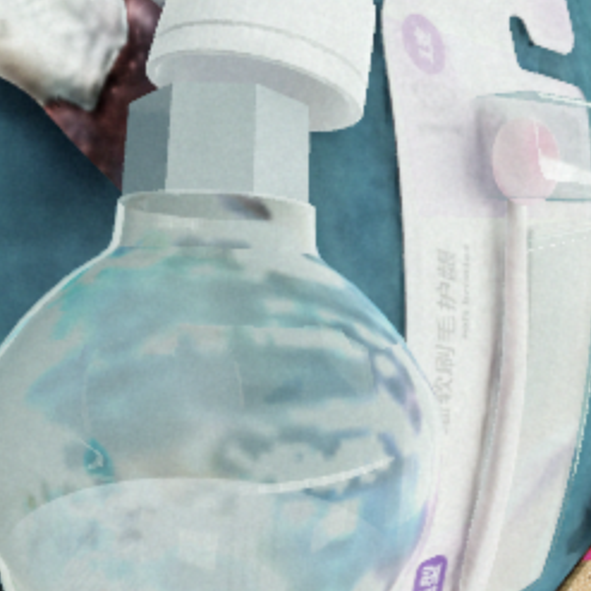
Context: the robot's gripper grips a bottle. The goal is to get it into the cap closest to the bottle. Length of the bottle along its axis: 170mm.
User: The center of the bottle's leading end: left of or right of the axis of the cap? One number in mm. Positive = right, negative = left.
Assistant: -3.8
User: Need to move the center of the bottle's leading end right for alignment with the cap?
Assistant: yes
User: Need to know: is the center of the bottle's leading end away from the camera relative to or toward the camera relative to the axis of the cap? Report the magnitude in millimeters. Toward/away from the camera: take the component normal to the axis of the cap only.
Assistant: away, 0.2 mm
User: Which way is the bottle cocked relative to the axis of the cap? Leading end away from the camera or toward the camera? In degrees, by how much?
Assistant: away, 4.0°
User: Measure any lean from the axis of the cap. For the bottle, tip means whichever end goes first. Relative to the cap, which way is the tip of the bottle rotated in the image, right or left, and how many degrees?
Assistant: Left, 9.9 degrees
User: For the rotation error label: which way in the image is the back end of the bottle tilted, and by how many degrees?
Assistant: Right, 9.9°
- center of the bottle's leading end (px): [220, 115]
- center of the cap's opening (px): [252, 96]
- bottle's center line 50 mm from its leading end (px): [204, 480]
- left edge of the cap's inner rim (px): [155, 76]
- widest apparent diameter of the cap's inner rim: 201 px
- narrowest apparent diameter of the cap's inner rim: 63 px
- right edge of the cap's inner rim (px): [348, 120]
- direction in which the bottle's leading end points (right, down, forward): [0.04, -1.00, 0.08]
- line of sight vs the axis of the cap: 72.0°
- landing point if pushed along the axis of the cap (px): [225, 90]
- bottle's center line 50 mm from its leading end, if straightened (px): [144, 462]
